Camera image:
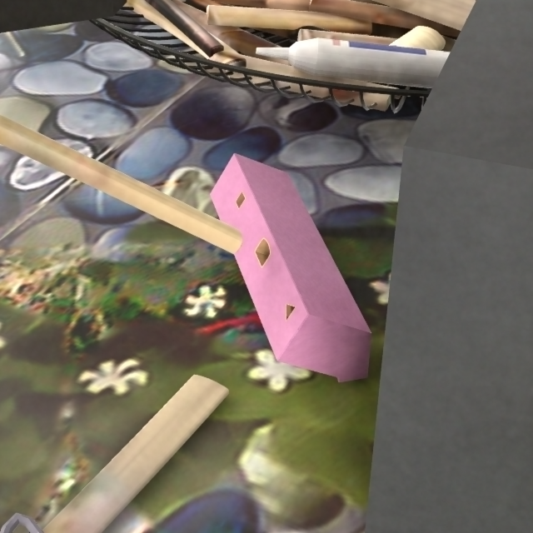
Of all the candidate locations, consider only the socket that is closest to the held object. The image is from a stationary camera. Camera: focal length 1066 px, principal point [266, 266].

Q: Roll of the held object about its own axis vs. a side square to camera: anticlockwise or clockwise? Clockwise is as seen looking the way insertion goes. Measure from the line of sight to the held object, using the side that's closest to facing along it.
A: clockwise
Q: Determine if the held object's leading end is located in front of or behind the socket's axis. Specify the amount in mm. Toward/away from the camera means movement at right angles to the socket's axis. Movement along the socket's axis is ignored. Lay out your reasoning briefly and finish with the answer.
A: Leading end at [238, 241], socket at [263, 251]
Gap along the axis ≈ 12.6 mm
Pushed straight in, it lands at [266, 250]
Its miss has a component of 2.7 px toward the viewer
Scale that way ≈ 1.26 px/mm
Offset = 2.7 / 1.26 = 2.1 mm
=> 2.1 mm in front
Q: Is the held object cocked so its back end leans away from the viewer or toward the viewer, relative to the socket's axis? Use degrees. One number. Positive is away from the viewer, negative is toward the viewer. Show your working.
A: If it were straight, the held object would be seen about 63° from end-on
It's seen about 66° from end-on
Its back end leans 66 - 63 = 3° away from the viewer, so its leading end points toward the viewer
=> 3
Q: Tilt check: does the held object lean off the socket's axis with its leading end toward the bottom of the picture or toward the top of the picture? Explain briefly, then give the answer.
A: Leading end at [238, 241]
50 mm back along its center line: [121, 186]
If it were straight, that would be at [118, 202]
The difference has a component of 16.1 px toward the top of the picture
At about 2.83 px/mm, that's 16.1 / 2.83 = 5.7 mm
Its back end leans asin(5.7 / 50) = 7° that way, so its leading end points toward the bottom of the picture
=> down
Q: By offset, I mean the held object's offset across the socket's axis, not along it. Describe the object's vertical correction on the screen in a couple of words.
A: Move it down
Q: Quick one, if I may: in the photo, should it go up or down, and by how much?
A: Down, 0.6 mm
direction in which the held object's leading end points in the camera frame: [0.81, 0.38, 0.44]
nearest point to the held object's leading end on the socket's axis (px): [235, 242]
